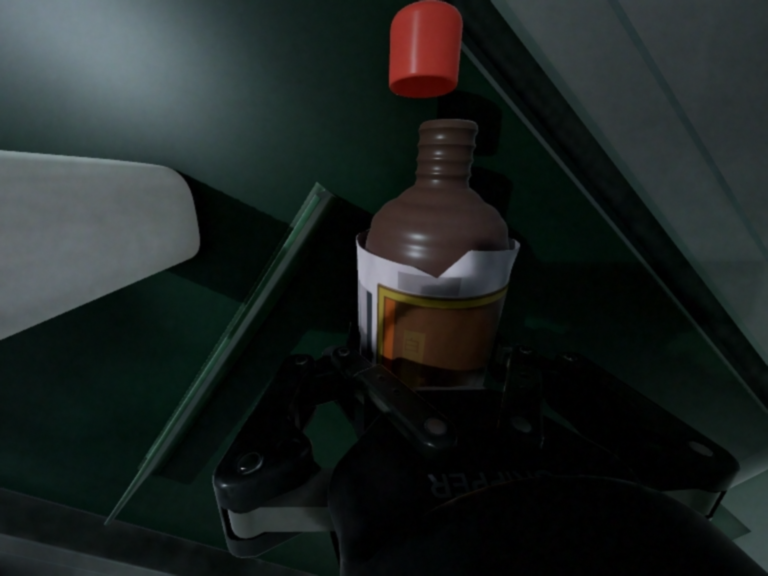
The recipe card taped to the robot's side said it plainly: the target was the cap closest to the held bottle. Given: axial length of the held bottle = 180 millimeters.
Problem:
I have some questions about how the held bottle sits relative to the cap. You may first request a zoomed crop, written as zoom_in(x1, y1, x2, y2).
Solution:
zoom_in(270, 0, 600, 330)
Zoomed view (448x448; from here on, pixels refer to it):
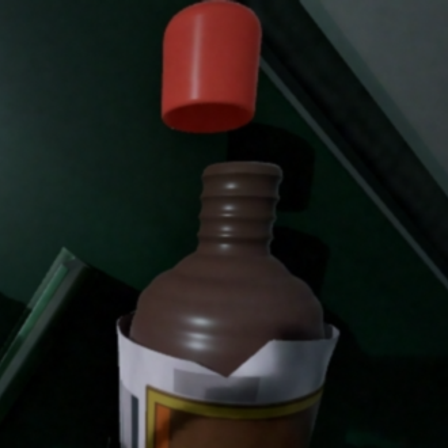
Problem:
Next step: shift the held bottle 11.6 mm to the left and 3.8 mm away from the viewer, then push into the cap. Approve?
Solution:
No. Swing the held bottle's tail end 2° toward the viewer, pivoting on its leading end. Then make that move, and guide it straight in.
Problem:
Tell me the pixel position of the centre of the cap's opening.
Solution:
[207, 119]
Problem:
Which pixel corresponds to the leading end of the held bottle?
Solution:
[242, 168]
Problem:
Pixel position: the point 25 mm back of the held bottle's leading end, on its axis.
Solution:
[232, 256]
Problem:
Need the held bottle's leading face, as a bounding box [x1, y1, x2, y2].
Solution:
[203, 160, 282, 174]
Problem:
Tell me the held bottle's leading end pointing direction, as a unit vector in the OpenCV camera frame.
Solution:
[0.03, -0.90, -0.42]
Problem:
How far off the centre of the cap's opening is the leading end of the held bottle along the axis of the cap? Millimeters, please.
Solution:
13.4 mm
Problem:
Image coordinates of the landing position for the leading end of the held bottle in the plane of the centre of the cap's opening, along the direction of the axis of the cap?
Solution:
[247, 113]
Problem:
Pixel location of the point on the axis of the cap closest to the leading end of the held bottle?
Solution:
[204, 171]
